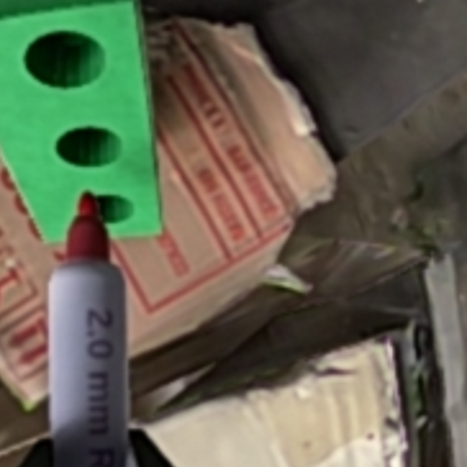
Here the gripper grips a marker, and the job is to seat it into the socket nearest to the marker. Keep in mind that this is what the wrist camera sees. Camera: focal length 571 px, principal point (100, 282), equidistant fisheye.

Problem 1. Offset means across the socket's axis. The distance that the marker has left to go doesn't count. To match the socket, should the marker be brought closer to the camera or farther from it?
Closer
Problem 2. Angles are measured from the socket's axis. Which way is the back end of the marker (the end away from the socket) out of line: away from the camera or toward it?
Away from the camera
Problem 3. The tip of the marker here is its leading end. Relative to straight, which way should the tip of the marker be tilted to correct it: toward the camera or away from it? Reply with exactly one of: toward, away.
away
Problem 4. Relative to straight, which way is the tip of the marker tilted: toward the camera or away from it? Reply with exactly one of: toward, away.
toward
